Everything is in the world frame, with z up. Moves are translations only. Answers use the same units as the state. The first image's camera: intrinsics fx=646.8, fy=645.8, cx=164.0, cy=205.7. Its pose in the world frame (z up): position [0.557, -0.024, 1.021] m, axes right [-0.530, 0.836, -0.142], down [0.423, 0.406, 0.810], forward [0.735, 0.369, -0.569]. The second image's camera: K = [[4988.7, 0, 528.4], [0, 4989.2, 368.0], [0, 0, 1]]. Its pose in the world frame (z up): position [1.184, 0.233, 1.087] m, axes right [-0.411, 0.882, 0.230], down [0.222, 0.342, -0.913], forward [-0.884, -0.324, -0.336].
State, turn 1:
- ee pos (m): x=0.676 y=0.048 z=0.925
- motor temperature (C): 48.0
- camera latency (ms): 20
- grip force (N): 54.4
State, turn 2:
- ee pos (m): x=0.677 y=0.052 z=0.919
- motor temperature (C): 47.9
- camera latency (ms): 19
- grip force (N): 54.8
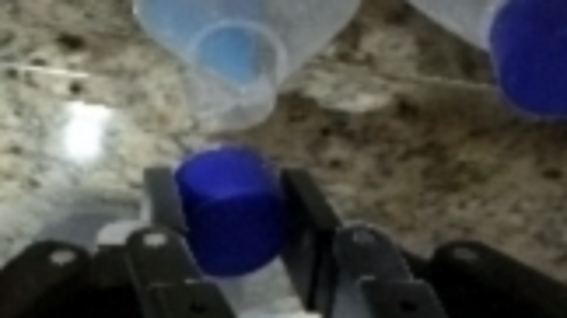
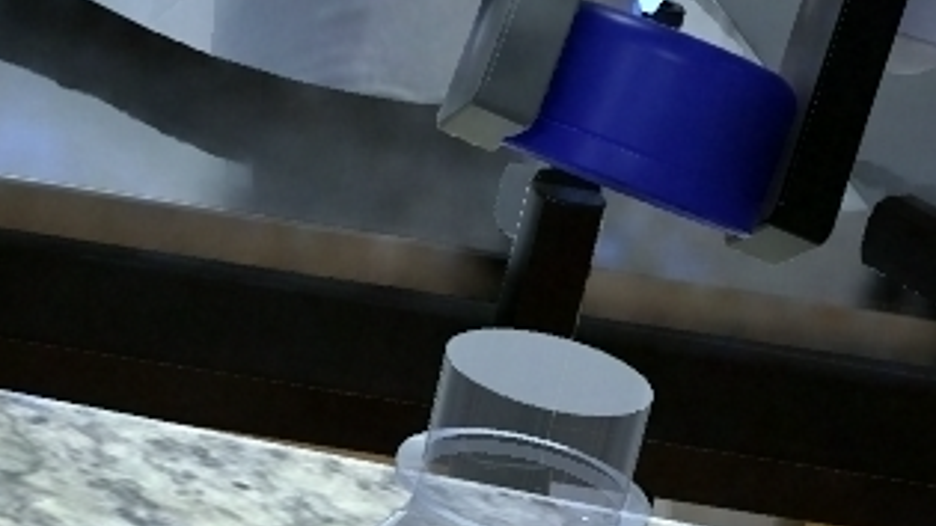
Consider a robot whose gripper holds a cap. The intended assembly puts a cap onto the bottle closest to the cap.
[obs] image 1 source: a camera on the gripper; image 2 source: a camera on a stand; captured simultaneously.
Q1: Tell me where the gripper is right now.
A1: x=0.677 y=0.052 z=0.919
